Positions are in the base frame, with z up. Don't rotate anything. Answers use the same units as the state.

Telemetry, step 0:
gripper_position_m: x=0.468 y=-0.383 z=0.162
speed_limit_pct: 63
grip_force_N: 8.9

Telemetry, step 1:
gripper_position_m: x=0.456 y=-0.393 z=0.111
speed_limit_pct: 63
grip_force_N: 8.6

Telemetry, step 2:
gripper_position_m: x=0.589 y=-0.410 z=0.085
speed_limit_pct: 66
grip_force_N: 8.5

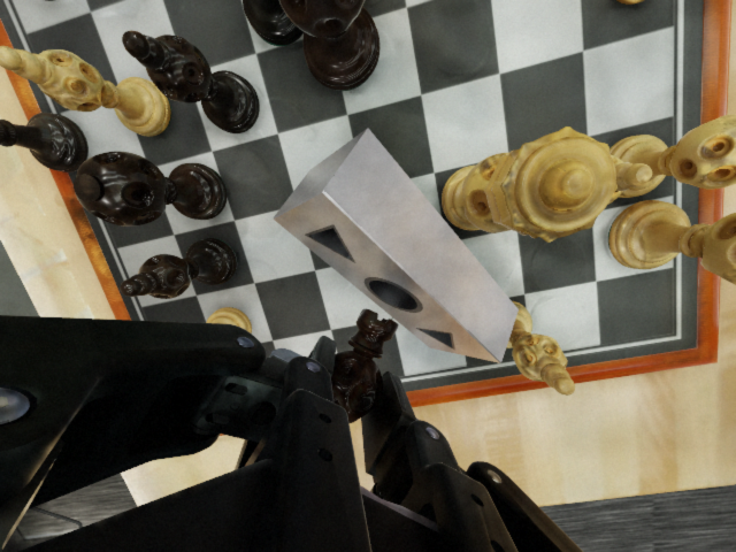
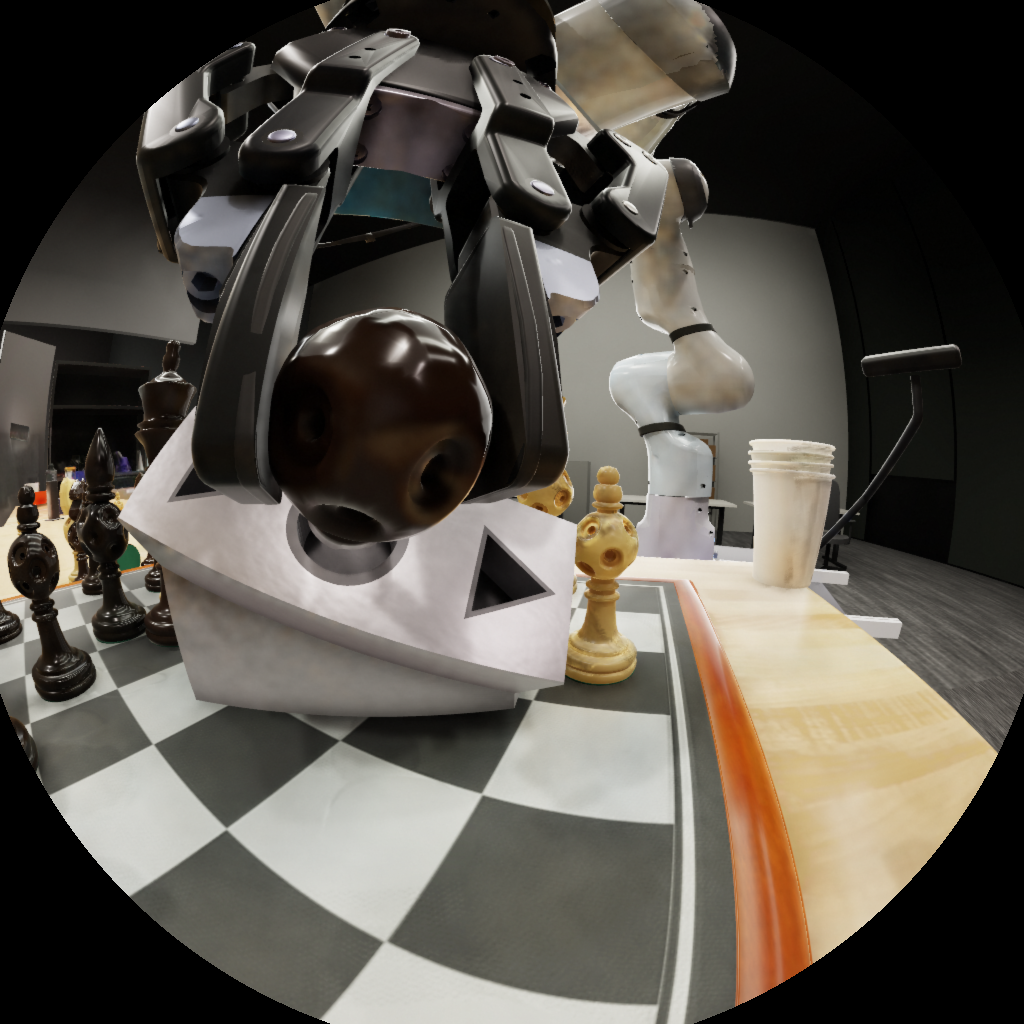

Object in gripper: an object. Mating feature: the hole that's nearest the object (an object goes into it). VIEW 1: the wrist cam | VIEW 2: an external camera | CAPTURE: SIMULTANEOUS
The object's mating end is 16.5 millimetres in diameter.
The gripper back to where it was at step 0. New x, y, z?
x=0.468 y=-0.383 z=0.162
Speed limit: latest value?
66%
